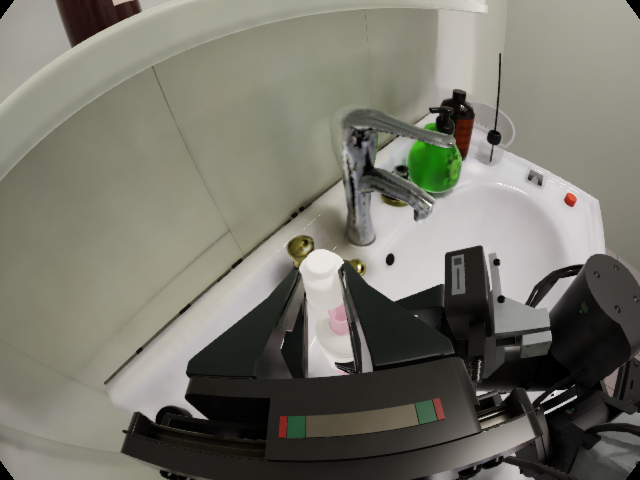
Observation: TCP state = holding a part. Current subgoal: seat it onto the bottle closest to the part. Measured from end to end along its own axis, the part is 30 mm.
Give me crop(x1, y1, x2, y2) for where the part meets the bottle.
crop(280, 230, 400, 350)
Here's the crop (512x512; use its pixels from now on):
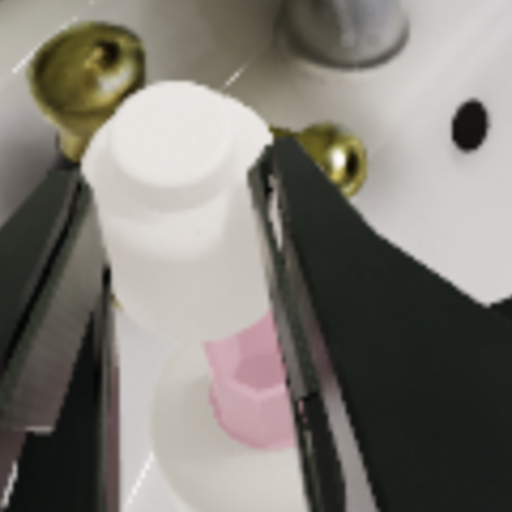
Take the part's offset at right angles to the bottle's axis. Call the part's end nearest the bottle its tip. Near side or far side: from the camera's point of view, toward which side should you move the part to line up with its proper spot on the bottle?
Near side
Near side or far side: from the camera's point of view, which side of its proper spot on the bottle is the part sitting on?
Far side
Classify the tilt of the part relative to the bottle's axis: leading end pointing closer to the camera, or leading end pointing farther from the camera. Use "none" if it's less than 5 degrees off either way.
none
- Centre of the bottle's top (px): [263, 343]
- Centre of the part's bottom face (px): [199, 259]
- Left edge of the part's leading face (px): [109, 277]
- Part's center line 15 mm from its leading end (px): [185, 199]
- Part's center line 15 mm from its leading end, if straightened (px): [184, 198]
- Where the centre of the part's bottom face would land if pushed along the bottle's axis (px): [219, 342]
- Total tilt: 1 degree
